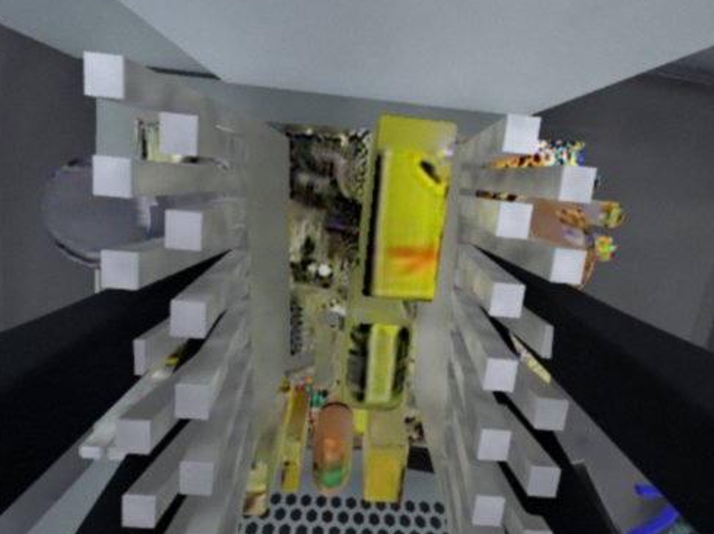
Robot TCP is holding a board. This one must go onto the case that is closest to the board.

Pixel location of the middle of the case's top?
(301, 296)
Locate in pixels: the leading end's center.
(355, 298)
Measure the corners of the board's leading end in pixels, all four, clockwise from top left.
(138, 114), (580, 143), (535, 452), (149, 440)
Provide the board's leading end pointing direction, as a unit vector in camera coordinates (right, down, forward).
[-0.02, -0.12, 0.99]
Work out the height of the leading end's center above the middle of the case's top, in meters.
0.0051 m
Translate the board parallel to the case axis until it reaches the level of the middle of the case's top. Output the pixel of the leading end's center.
(355, 292)
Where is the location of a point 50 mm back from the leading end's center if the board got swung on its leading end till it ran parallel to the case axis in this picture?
(355, 420)
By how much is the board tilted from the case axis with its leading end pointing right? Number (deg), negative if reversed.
0
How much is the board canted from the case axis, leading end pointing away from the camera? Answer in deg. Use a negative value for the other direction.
-1
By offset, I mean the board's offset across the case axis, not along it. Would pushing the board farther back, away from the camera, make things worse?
No
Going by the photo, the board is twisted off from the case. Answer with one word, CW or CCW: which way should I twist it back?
CW
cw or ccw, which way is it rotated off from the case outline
ccw
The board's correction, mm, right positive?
-18.1 mm
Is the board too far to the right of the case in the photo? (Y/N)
Y
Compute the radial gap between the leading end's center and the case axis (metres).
0.0189 m
